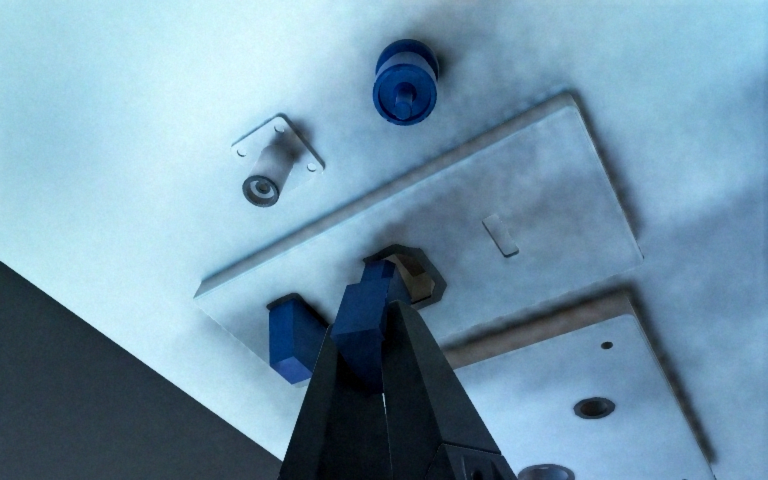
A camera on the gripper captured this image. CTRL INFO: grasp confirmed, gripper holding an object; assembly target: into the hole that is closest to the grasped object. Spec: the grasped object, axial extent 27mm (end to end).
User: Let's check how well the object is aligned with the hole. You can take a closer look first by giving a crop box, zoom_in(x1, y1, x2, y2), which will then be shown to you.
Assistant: zoom_in(290, 220, 520, 450)
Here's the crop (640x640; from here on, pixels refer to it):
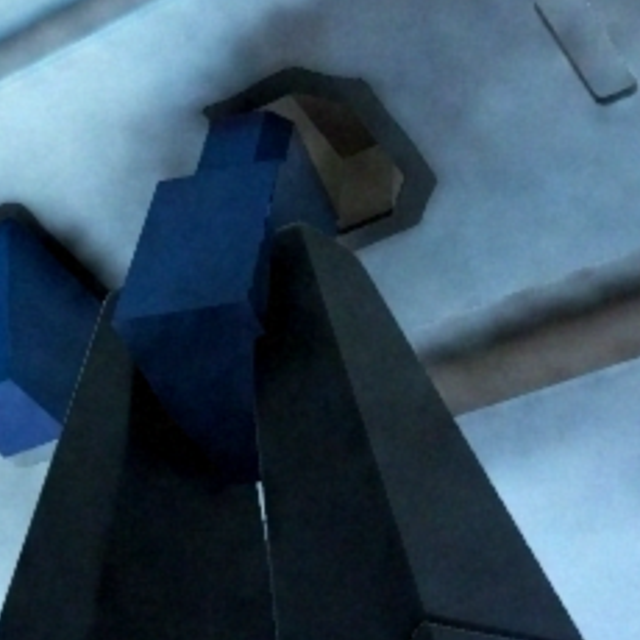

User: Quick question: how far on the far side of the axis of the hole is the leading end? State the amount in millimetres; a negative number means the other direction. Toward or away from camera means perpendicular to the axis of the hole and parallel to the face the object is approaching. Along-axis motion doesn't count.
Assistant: -0.5

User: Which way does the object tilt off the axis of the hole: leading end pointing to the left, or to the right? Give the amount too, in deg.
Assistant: right, 5°

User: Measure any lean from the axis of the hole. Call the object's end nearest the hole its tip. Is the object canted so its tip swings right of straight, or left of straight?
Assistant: Right

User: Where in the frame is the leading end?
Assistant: [279, 178]

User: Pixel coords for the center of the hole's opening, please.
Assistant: [333, 161]

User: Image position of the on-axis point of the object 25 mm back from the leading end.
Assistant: [233, 383]

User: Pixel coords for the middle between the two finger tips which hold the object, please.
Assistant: [227, 273]

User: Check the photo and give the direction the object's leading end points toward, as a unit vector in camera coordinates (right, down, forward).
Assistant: [0.16, -0.60, 0.79]

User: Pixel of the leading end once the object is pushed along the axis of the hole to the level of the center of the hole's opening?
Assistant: [282, 153]

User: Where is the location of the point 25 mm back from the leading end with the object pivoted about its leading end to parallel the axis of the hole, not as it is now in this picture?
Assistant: [259, 389]
